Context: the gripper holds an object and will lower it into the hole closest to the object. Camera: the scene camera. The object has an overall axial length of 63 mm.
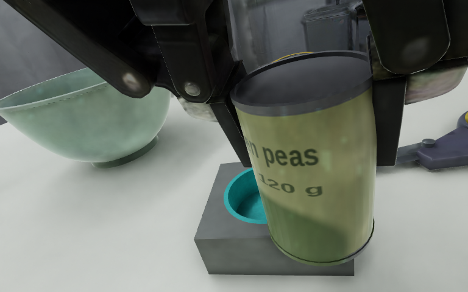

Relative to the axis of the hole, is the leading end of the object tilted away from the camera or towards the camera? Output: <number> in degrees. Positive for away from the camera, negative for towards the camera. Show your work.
Leading end at [317, 218]
50 mm back along its center line: [301, 111]
If it were straight, that would be at [306, 108]
The difference has a component of 2.0 px towards the camera
At about 1.28 px/mm, that's 2.0 / 1.28 = 1.6 mm
Its tail end leans asin(1.6 / 50) = 2° that way, so its leading end points away from the camera
Answer: +2

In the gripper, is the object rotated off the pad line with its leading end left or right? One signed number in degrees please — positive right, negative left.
0

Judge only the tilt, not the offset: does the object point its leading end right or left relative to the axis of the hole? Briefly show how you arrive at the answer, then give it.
Leading end at [317, 218]
50 mm back along its center line: [301, 111]
If it were straight, that would be at [306, 108]
The difference has a component of 6.4 px left
At about 3.18 px/mm, that's 6.4 / 3.18 = 2.0 mm
Its tail end leans asin(2.0 / 50) = 2° that way, so its leading end points right
Answer: right

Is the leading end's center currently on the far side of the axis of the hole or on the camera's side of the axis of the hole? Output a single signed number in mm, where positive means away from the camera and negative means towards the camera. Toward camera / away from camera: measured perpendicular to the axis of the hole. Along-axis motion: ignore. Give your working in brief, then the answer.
Leading end at [317, 218], hole at [265, 189]
Gap along the axis ≈ 7.5 mm
Pushed straight in, it lands at [318, 230]
Its miss has a component of 46.5 px towards the camera
Scale that way ≈ 1.45 px/mm
Offset = 46.5 / 1.45 = 32.1 mm
Answer: -32.1

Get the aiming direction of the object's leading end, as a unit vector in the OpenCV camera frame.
[0.26, 0.83, 0.50]
